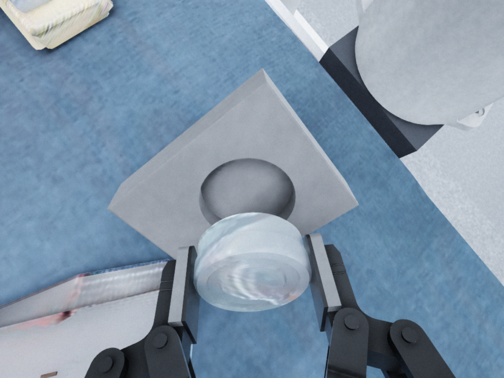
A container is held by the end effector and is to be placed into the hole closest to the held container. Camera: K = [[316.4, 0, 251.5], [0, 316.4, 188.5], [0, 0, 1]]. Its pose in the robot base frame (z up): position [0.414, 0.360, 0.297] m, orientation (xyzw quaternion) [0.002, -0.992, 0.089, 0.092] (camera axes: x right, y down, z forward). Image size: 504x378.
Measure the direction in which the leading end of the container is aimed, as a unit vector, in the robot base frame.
[-0.05, -0.80, -0.60]
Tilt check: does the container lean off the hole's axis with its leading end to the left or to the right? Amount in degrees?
left, 1.0°
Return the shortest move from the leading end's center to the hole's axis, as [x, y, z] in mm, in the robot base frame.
[0.4, -0.3, 0.3]
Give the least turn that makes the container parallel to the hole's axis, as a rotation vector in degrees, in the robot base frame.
[10, 1, -2]
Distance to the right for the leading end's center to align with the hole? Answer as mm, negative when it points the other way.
-0.3
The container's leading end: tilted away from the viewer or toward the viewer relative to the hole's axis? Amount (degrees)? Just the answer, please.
toward, 10.1°
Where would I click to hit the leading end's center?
(250, 245)
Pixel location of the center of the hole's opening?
(247, 201)
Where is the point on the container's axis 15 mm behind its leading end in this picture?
(252, 271)
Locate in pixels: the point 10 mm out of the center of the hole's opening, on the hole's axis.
(248, 211)
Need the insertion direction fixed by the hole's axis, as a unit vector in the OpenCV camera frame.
[-0.04, -0.55, 0.84]
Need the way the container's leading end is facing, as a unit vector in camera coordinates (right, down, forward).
[-0.07, -0.68, 0.73]
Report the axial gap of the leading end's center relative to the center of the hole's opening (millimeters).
37.2 mm
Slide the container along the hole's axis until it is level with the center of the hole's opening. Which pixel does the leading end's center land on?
(248, 201)
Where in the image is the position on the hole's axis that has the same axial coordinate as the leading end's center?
(249, 244)
